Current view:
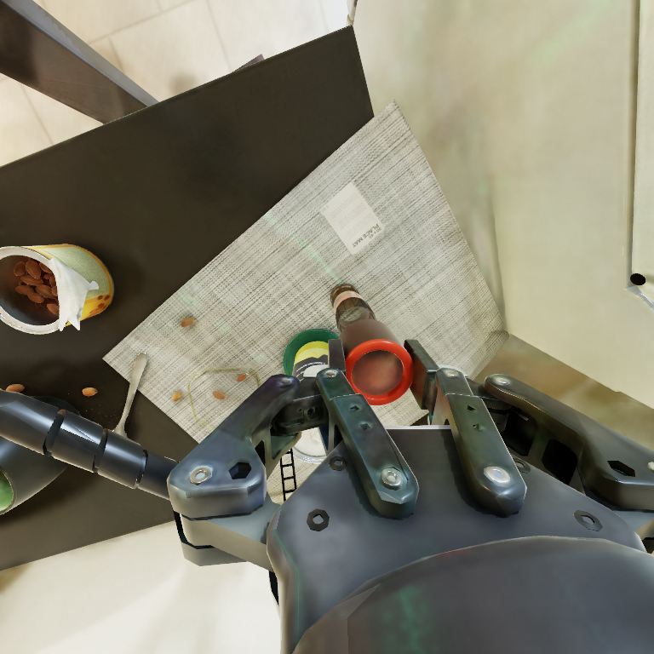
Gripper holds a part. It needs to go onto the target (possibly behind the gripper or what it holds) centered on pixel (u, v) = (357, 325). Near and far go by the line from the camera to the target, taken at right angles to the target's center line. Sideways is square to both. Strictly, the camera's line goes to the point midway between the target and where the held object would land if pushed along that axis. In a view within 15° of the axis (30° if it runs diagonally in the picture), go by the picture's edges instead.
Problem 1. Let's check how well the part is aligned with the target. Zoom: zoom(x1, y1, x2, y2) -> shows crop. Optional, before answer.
zoom(290, 280, 420, 410)
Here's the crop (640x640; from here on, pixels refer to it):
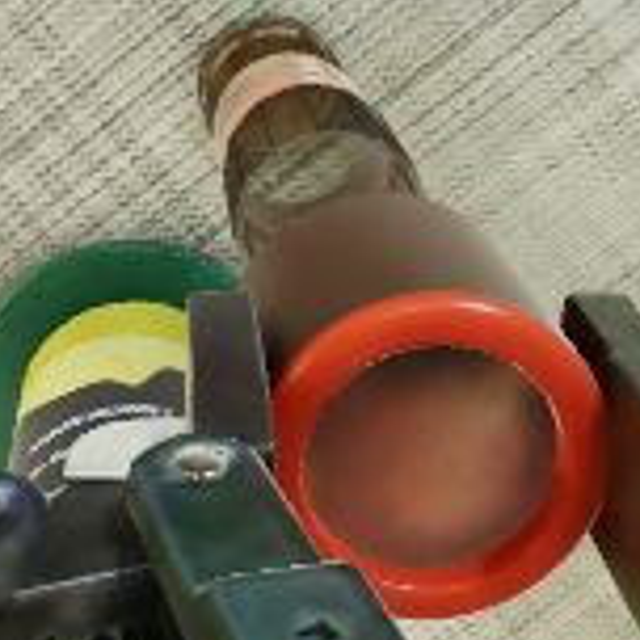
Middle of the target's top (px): (332, 226)
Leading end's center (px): (376, 337)
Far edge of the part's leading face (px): (426, 463)
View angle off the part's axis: 24°
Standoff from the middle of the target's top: 57.2 mm
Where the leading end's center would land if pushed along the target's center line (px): (323, 203)
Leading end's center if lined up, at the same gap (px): (387, 366)
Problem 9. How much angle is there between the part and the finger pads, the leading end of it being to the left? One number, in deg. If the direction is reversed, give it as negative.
-1
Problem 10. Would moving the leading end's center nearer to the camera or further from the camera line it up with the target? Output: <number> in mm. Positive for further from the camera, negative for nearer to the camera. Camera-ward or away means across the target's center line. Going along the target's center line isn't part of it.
4.3
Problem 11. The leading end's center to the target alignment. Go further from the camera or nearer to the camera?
Further
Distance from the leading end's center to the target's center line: 4.3 mm
